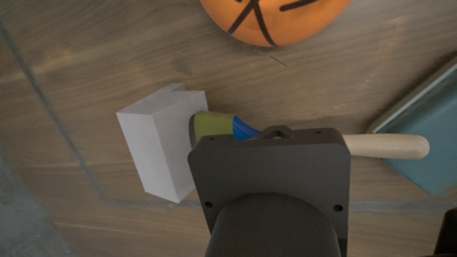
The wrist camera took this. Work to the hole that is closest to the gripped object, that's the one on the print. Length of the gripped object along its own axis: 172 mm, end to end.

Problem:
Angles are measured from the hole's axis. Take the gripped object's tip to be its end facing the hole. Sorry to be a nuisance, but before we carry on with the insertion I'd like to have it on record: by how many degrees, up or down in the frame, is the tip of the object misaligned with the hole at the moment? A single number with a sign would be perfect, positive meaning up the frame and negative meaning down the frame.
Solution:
-5°

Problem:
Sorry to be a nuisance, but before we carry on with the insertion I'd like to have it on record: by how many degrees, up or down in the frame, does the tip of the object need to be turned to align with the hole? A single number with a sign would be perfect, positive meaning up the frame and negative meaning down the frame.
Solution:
+5°

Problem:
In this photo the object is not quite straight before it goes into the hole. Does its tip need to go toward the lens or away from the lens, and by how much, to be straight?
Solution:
Away from the lens, 5°

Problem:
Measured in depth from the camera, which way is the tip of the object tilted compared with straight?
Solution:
Toward the camera
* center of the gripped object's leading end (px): [204, 137]
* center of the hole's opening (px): [200, 139]
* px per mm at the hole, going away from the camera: 0.6
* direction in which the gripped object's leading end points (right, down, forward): [-0.89, 0.00, 0.46]
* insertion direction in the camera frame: [-0.84, -0.08, 0.54]
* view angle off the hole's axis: 50°
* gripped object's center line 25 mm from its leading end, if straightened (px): [224, 139]
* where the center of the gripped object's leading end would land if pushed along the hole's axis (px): [202, 136]
